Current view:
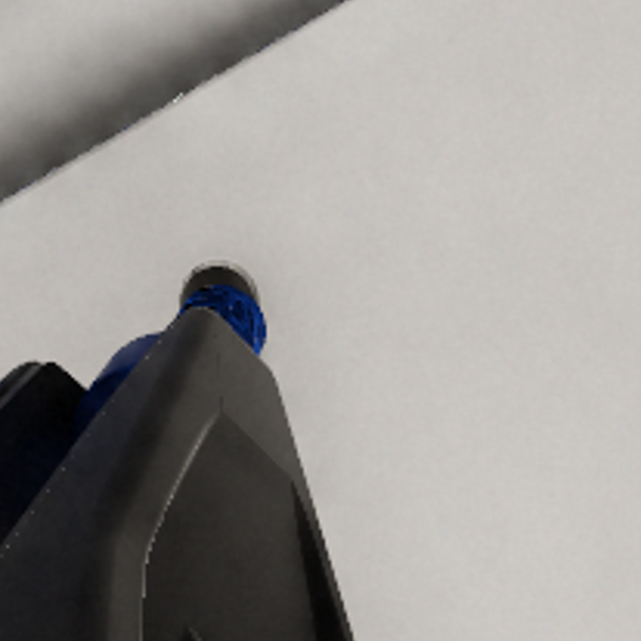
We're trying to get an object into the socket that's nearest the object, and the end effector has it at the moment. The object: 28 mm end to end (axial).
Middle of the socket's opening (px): (218,300)
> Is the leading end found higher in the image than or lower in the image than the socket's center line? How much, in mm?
3.3 mm lower
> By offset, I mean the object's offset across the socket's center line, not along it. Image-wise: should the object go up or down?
Up
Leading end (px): (222,326)
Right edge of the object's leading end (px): (267,329)
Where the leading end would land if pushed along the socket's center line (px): (218,330)
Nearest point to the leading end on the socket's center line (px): (223,289)
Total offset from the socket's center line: 3.3 mm
